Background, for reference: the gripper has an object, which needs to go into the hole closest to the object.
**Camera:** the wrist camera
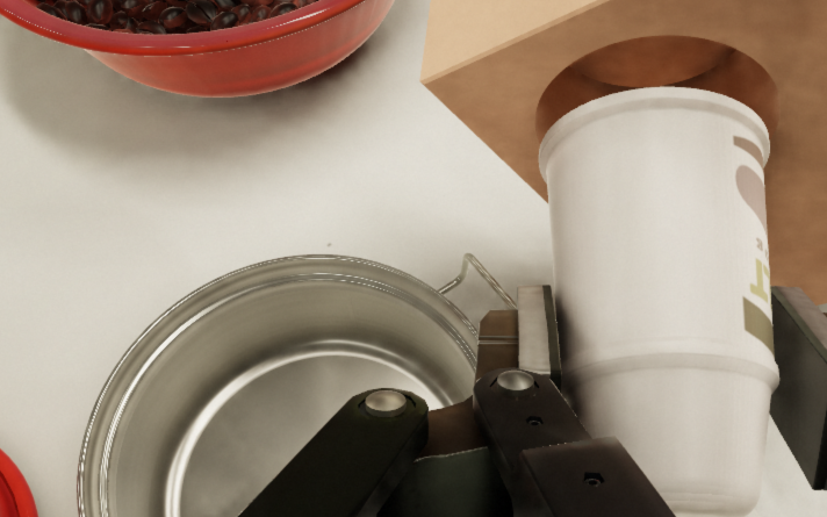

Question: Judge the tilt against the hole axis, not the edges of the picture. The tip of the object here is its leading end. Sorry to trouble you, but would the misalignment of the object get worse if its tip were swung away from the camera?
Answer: No

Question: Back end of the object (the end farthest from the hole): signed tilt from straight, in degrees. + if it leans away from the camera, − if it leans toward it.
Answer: 7°

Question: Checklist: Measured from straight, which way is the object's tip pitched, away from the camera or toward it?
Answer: The tip is pitched 7° toward the camera.

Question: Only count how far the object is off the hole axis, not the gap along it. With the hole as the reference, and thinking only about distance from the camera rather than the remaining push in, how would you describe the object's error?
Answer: Further from the camera than the target

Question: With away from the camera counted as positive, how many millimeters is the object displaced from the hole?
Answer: 1.0 mm

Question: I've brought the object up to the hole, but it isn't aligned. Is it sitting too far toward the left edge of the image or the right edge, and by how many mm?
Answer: The left edge, 1.0 mm
